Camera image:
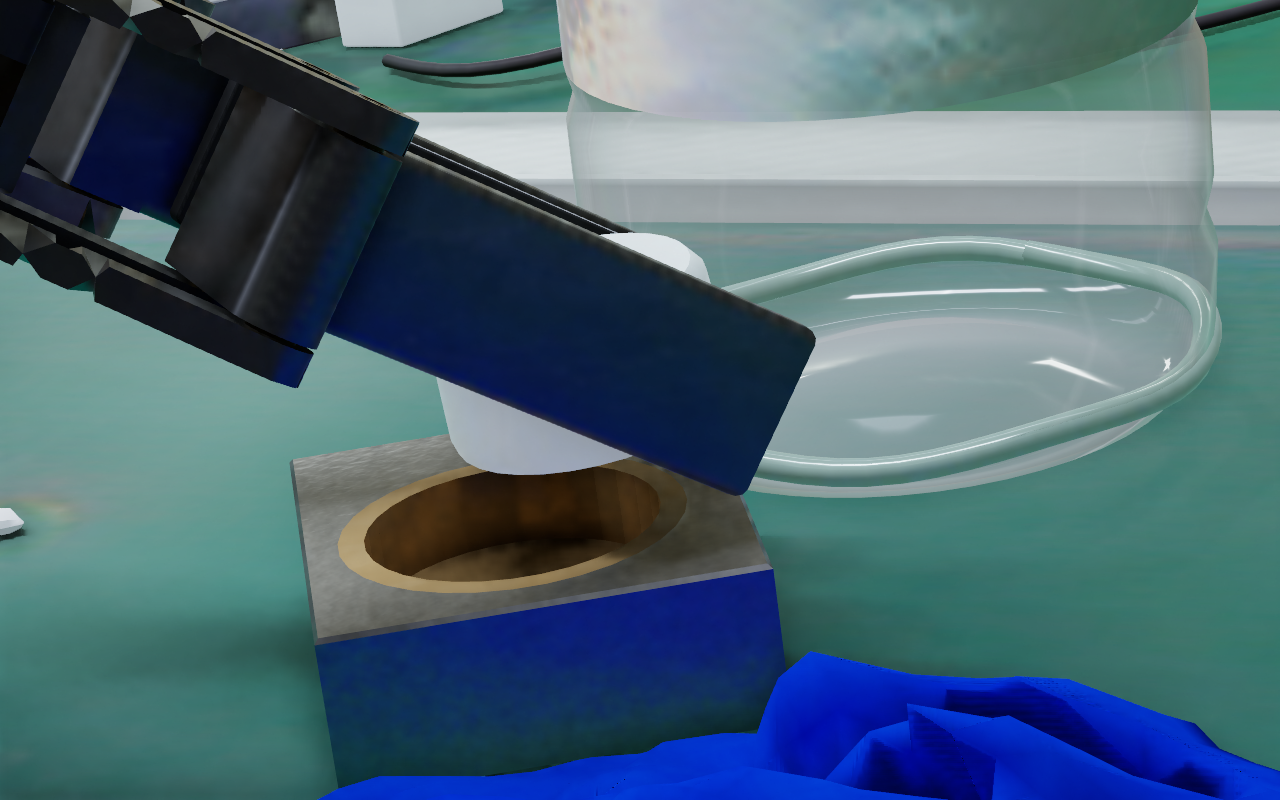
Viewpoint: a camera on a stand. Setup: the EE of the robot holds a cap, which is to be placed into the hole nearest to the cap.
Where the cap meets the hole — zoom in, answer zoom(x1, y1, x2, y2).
zoom(230, 30, 1000, 800)
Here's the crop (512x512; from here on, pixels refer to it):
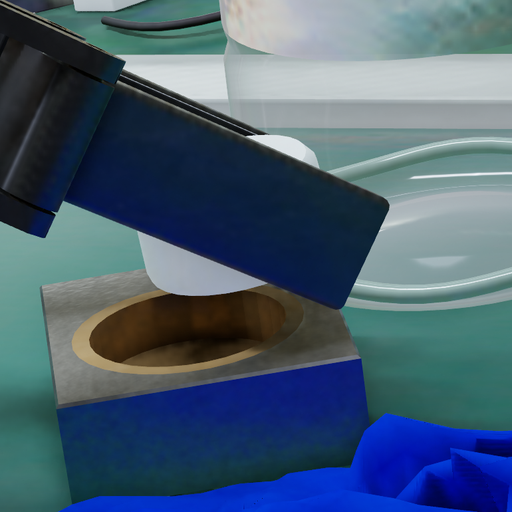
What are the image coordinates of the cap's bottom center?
(242, 254)
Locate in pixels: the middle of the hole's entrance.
(187, 326)
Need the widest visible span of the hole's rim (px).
198
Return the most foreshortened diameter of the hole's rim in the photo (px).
73
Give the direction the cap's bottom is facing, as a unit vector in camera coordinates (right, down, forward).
[0.23, 0.90, 0.36]
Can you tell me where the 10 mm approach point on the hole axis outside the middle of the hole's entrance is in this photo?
(180, 276)
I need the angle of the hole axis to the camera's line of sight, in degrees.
68
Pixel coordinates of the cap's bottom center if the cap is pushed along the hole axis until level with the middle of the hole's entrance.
(250, 313)
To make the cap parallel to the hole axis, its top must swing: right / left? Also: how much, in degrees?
6 degrees right
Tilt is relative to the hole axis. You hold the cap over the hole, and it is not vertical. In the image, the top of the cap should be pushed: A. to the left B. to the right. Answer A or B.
B
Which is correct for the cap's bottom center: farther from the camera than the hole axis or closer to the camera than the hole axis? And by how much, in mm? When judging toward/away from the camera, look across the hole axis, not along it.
2.2 mm farther
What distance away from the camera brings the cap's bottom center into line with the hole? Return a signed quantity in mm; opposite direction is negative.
-2.2
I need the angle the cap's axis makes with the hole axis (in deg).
6
